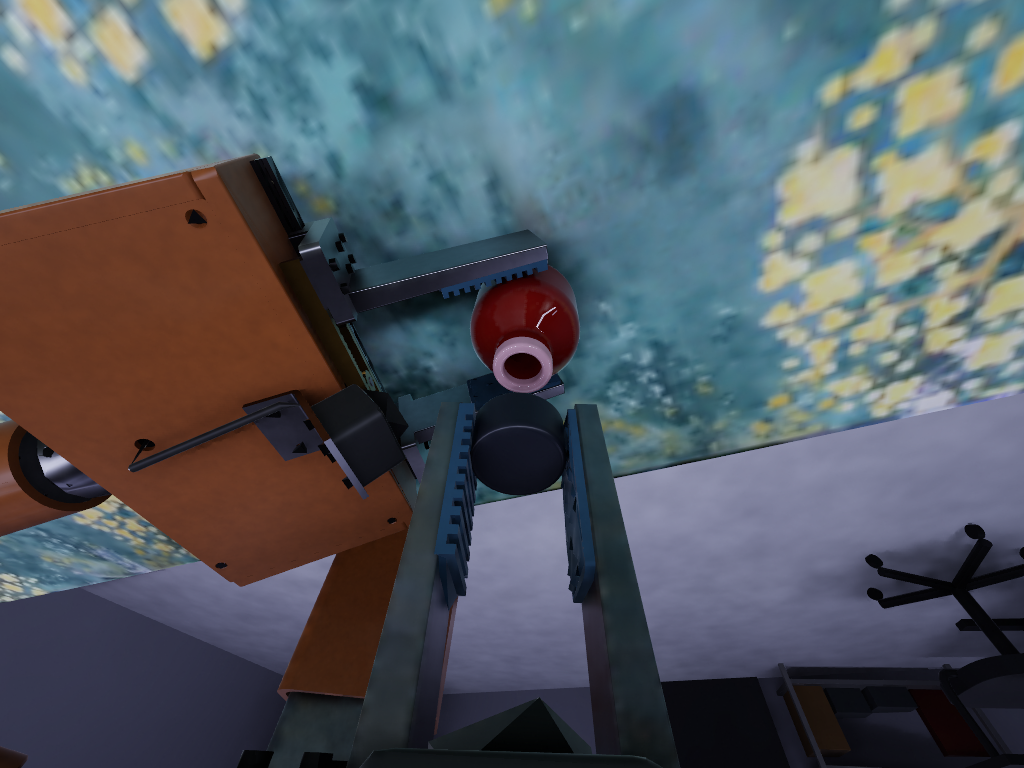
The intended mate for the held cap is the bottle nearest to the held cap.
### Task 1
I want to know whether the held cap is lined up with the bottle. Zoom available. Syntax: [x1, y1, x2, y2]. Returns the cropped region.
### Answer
[430, 280, 640, 490]
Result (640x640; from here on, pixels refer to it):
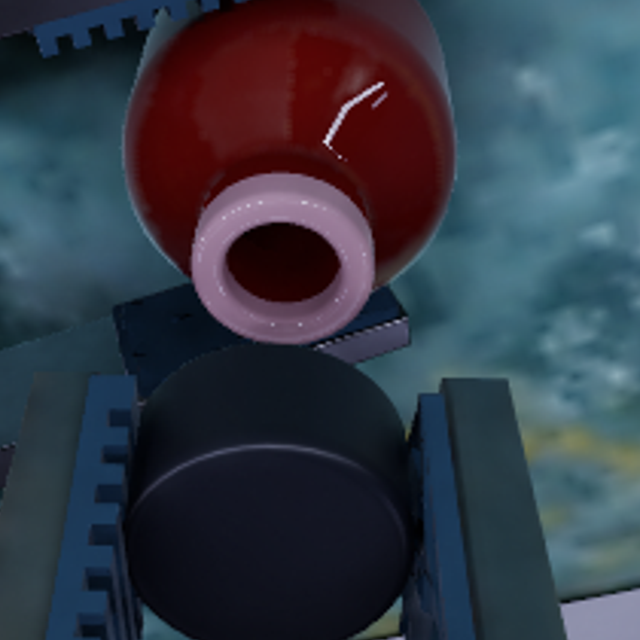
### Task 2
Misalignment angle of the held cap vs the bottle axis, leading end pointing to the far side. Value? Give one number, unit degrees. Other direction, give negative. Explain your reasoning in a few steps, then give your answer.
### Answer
If it were straight, the held cap would be seen about 45° from end-on
It's seen about 39° from end-on
Its back end leans 45 - 39 = 6° to the near side, so its leading end points to the far side
Final answer: 6
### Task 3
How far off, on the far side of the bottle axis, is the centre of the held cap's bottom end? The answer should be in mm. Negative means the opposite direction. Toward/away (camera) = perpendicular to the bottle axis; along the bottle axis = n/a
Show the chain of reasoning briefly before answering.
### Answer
Leading end at (269,455), bottle at (281,277)
Gap along the axis ≈ 32.7 mm
Pushed straight on, it lands at (281,255)
Its miss has a component of 21.3 px to the near side
Scale that way ≈ 6.92 px/mm
Offset = 21.3 / 6.92 = 3.1 mm
Final answer: -3.1
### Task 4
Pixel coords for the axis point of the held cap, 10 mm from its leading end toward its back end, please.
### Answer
(267,527)
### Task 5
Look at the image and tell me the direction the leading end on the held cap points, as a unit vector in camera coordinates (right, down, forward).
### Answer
[0.03, -0.53, 0.85]
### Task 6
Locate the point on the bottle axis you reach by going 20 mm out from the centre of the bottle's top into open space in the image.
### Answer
(274,390)
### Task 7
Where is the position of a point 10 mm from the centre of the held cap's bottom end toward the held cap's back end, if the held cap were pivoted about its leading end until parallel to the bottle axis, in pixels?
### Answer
(264,536)
